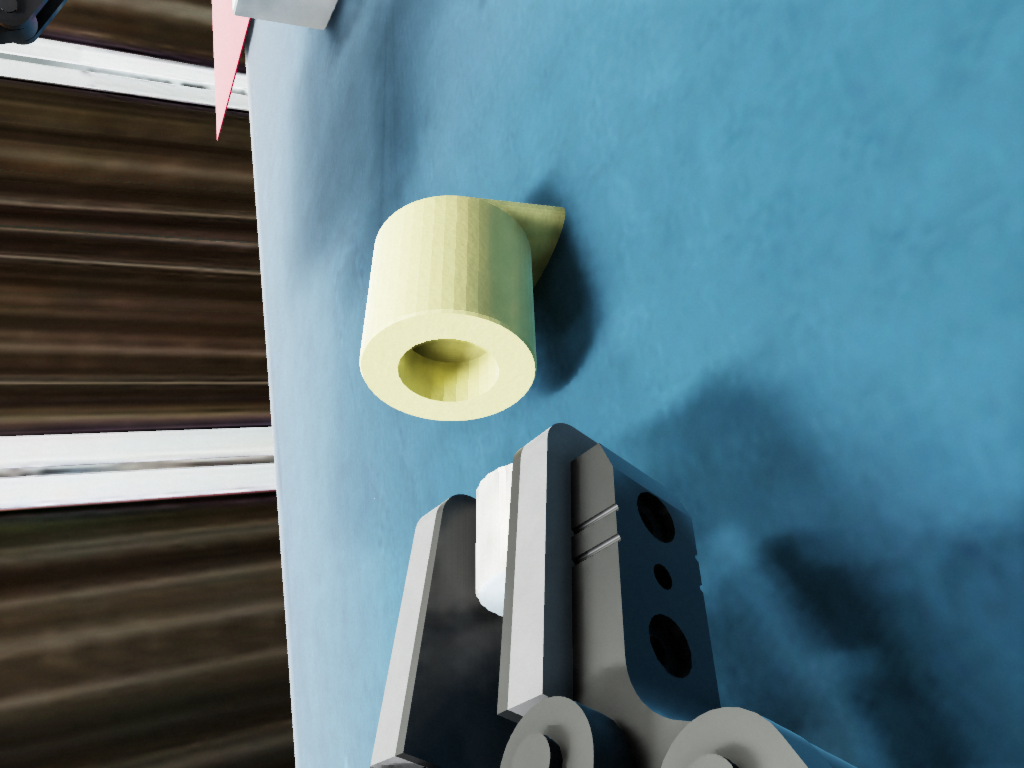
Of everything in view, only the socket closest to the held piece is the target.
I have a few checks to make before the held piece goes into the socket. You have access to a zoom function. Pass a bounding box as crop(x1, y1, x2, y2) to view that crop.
crop(330, 160, 750, 580)
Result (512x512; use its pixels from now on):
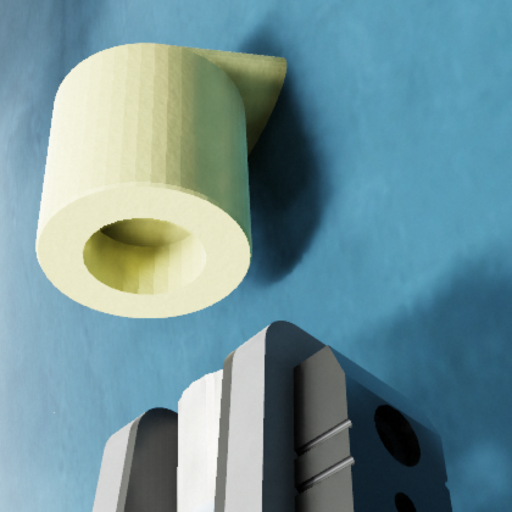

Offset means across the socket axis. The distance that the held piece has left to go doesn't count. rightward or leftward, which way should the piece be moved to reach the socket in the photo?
leftward

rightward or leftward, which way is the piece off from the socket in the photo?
rightward

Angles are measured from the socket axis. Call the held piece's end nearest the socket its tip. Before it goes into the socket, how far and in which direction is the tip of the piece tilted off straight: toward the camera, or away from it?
5.6° away from the camera

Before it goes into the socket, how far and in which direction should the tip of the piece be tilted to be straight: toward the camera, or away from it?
5.6° toward the camera

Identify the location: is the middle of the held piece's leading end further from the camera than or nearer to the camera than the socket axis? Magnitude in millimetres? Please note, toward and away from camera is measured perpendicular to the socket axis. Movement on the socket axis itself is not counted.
14.0 mm nearer

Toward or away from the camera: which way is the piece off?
Toward the camera

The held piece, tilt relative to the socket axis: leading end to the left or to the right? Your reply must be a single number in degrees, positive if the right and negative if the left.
-0.4
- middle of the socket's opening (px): (144, 258)
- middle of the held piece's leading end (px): (243, 405)
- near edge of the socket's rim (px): (142, 217)
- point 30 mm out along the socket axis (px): (137, 435)
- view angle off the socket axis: 51.8 deg
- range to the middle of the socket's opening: 14.2 cm
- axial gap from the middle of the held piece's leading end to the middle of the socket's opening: 33.3 mm
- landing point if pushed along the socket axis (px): (235, 197)
